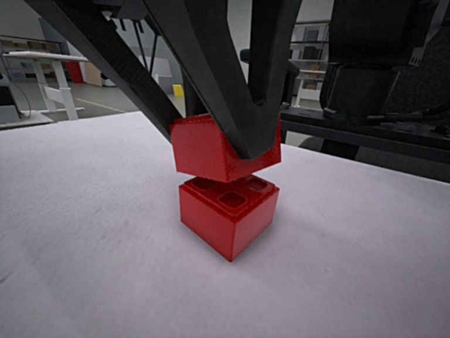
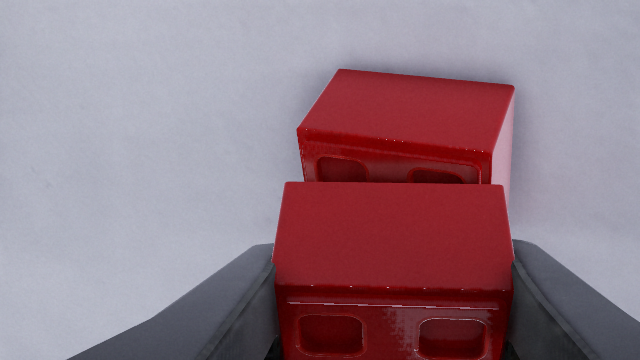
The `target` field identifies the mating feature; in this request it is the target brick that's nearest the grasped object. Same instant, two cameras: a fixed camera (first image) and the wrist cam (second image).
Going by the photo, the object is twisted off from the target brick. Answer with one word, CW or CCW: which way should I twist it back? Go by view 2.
CCW

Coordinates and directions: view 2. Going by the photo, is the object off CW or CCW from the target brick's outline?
It's off 4° CW.

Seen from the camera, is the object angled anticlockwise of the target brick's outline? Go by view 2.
No

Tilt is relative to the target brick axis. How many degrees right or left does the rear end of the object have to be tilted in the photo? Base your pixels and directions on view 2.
17° left.

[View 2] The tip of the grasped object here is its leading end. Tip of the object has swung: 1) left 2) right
1

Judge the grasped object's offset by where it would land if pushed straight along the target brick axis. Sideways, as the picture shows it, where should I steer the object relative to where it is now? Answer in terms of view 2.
Further left
